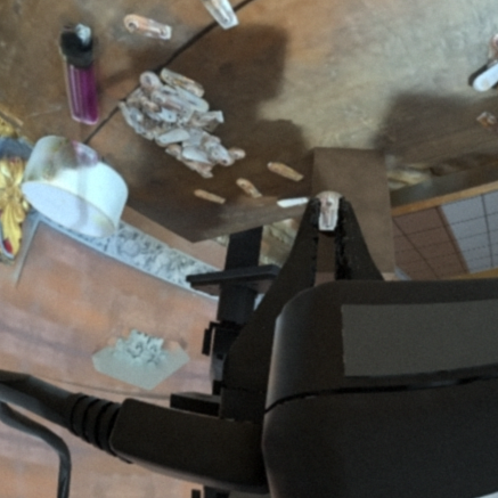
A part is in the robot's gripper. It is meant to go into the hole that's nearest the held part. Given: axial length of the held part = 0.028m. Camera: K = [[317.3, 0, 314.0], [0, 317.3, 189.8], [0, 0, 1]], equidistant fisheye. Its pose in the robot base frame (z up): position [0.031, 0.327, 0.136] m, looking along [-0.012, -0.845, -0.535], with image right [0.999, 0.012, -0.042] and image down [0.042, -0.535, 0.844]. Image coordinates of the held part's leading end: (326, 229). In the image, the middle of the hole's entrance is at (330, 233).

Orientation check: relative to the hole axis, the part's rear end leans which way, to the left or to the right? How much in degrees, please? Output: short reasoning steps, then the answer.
Leading end at (326, 229)
20 mm back along its center line: (328, 204)
If it were straight, that would be at (328, 208)
The difference has a component of 0.8 px to the left
At about 2.38 px/mm, that's 0.8 / 2.38 = 0.3 mm
Its rear end leans asin(0.3 / 20) = 1° that way, so its leading end points to the right
Answer: 1° left

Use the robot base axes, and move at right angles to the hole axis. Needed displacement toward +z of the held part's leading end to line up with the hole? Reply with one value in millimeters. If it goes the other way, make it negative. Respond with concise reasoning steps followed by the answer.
Move to the right ≈ 2.3 mm, along [1.00, 0.00, 0.09]
Move away from the viewer ≈ 9.4 mm, along [0.09, 0.00, -1.00]
z: 2.3 × 0.09 + 9.4 × -1.0 = -9.2 mm
Answer: -9.2

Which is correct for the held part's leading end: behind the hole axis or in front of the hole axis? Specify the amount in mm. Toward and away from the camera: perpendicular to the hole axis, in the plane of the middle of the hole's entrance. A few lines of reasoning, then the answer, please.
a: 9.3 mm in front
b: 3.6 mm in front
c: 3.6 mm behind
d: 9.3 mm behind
Leading end at (326, 229), hole at (330, 233)
Gap along the axis ≈ 24.4 mm
Pushed straight in, it lands at (324, 248)
Its miss has a component of 15.6 px toward the viewer
Scale that way ≈ 1.67 px/mm
Offset = 15.6 / 1.67 = 9.3 mm
Answer: a

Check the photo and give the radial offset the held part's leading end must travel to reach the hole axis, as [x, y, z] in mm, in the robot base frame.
[3.1, 0.0, -9.1]

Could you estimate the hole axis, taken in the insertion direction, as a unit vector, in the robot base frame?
[0.00, -1.00, 0.00]

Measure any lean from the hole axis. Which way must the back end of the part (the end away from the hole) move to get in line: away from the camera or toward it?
Toward it

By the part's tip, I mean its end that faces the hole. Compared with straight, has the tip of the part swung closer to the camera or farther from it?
closer
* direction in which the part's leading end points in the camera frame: [-0.01, 0.63, 0.78]
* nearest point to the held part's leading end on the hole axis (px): (333, 212)
